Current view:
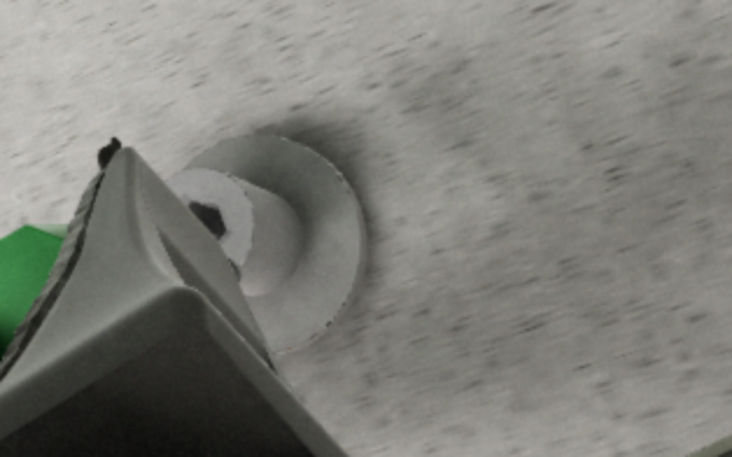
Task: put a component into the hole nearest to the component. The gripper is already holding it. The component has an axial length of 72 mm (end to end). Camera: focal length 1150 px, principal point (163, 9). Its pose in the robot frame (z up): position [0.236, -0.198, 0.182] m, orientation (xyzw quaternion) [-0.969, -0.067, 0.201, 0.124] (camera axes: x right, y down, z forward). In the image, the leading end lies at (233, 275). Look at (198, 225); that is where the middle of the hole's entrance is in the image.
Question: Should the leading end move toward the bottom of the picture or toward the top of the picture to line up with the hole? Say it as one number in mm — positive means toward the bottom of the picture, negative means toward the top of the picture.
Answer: -7.0

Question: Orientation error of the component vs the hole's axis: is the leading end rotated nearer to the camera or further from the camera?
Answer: Further

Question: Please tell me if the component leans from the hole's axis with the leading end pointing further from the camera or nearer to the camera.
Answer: Further

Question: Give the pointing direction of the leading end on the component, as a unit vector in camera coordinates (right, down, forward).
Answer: [0.37, 0.17, 0.91]

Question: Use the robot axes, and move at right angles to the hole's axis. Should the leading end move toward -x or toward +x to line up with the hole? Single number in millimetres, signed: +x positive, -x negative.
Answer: -13.3

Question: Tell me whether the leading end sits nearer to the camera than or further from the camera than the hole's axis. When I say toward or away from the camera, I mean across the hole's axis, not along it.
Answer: Nearer

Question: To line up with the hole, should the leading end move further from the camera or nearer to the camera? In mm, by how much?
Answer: Further, 13.7 mm

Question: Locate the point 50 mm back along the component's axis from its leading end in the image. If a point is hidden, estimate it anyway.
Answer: (110, 292)

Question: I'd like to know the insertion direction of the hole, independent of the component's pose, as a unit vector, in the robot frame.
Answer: [0.00, 0.00, -1.00]

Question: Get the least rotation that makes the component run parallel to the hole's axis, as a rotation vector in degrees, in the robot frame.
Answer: [-6, -1, 0]

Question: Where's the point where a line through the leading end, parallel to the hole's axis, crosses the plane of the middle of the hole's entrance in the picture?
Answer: (258, 280)
